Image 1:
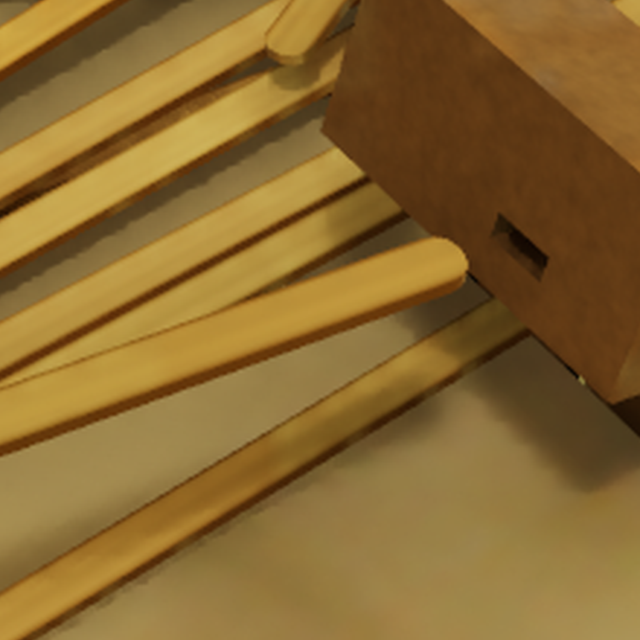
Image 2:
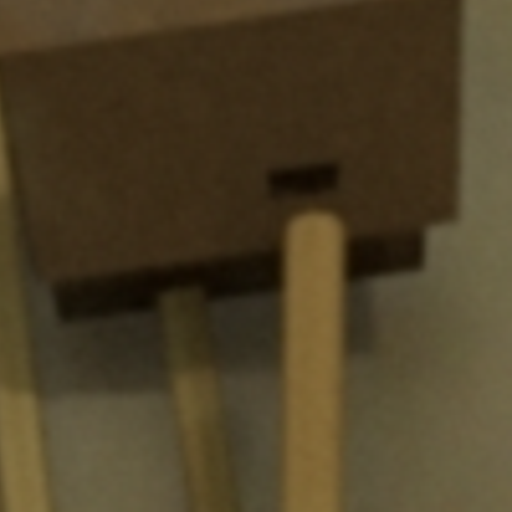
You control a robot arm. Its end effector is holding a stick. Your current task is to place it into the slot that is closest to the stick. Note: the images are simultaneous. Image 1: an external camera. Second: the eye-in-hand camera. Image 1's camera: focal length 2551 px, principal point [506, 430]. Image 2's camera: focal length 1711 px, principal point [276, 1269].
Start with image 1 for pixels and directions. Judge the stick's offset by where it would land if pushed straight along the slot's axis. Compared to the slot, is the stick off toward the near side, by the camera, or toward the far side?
Toward the near side, 1 mm.

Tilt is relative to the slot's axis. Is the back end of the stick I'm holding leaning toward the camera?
No.

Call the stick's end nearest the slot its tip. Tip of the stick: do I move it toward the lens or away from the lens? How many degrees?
Away from the lens, 15.9°

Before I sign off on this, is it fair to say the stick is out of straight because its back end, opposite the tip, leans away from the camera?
Yes

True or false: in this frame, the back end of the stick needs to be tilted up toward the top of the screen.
True
